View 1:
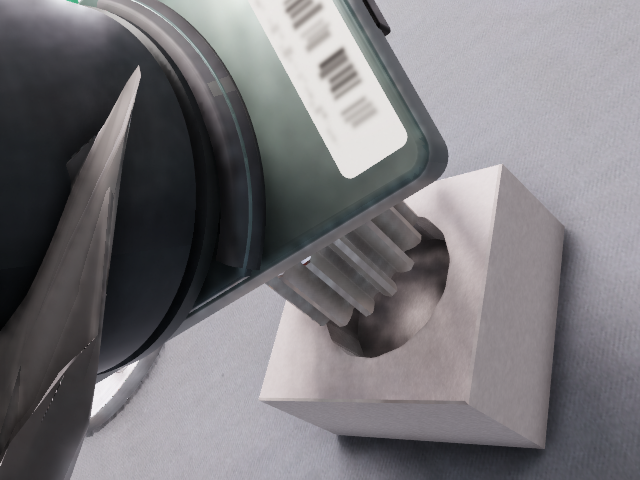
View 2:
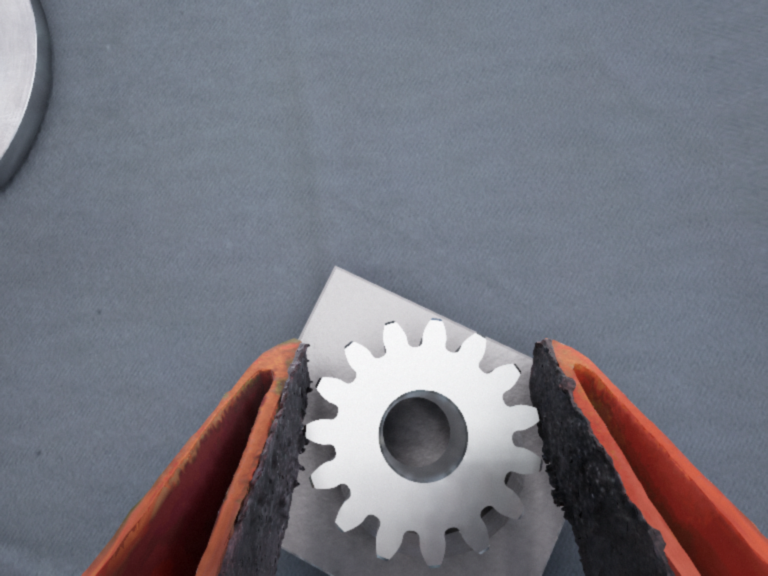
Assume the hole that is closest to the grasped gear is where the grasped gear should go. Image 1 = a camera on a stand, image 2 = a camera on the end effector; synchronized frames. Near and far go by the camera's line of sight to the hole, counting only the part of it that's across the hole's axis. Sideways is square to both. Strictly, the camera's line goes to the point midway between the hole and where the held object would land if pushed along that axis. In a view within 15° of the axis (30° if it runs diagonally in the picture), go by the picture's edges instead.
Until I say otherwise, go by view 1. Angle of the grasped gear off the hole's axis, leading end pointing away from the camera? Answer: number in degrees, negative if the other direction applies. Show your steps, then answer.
Leading end at (359, 262)
10 mm back along its center line: (337, 242)
If it were straight, that would be at (335, 246)
The difference has a component of 1.2 px farther from the camera
At about 2.16 px/mm, that's 1.2 / 2.16 = 0.6 mm
Its tail end leans asin(0.6 / 10) = 3° that way, so its leading end points closer to the camera
Answer: -3
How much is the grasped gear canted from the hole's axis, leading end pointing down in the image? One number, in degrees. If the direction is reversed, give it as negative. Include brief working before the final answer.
Leading end at (359, 262)
10 mm back along its center line: (337, 242)
If it were straight, that would be at (335, 246)
The difference has a component of 3.8 px up in the image
At about 3.62 px/mm, that's 3.8 / 3.62 = 1.0 mm
Its tail end leans asin(1.0 / 10) = 6° that way, so its leading end points down in the image
Answer: 6
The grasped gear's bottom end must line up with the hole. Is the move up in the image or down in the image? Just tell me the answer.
Down
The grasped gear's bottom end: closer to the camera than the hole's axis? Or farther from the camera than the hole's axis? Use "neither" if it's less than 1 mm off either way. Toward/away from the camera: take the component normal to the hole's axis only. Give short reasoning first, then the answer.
Leading end at (359, 262), hole at (383, 283)
Gap along the axis ≈ 5.4 mm
Pushed straight in, it lands at (371, 270)
Its miss has a component of 17.1 px farther from the camera
Scale that way ≈ 2.32 px/mm
Offset = 17.1 / 2.32 = 7.4 mm
Answer: Farther
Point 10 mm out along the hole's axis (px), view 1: (360, 268)
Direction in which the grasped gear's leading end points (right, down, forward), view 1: [0.64, 0.56, 0.53]
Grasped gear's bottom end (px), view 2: (416, 431)
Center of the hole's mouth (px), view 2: (429, 458)
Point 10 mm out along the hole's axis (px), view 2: (430, 467)
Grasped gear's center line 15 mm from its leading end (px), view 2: (420, 433)
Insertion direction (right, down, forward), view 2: [0.07, 0.15, 0.99]
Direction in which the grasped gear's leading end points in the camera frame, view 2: [0.01, 0.25, 0.97]
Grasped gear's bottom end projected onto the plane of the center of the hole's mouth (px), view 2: (416, 428)
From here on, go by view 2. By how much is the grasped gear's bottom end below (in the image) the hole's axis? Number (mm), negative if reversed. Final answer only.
-6.8
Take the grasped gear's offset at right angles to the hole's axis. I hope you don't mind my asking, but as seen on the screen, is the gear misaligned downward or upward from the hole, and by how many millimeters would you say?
Upward, 6.8 mm
